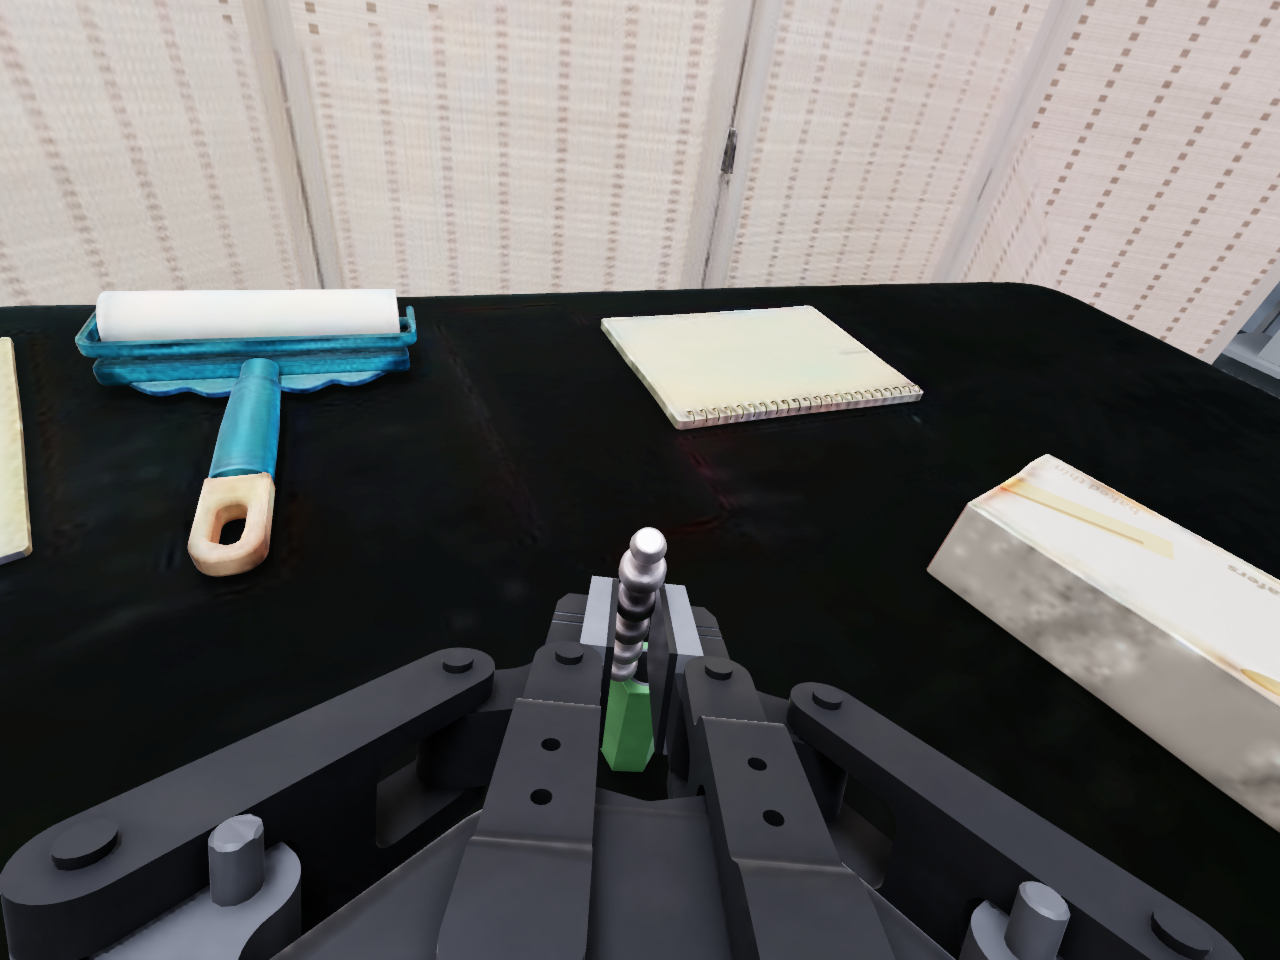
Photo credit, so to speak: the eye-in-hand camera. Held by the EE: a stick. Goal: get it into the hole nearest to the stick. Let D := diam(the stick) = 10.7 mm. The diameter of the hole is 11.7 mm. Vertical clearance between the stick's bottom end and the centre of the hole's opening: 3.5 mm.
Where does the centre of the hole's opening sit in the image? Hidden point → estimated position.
(645, 666)

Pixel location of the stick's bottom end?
(619, 665)

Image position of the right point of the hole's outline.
(663, 670)

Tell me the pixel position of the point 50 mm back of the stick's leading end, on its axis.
(635, 597)

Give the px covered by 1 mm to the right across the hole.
3.1

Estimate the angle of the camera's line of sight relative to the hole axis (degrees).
35°

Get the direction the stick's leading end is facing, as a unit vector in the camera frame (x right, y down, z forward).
[-0.11, 0.58, 0.81]

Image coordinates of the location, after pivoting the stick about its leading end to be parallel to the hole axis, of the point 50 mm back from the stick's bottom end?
(640, 554)

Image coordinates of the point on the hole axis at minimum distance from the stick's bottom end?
(647, 660)

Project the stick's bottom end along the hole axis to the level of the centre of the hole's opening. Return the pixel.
(618, 671)

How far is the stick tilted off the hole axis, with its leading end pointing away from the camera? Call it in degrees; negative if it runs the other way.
15

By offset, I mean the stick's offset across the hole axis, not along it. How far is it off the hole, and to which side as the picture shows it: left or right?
8 mm to the left

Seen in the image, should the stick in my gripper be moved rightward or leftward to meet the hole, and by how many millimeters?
Rightward, 8 mm

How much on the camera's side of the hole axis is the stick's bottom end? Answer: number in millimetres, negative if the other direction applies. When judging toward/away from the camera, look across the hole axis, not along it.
4

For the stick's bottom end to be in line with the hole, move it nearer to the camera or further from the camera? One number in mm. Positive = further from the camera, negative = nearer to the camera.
4
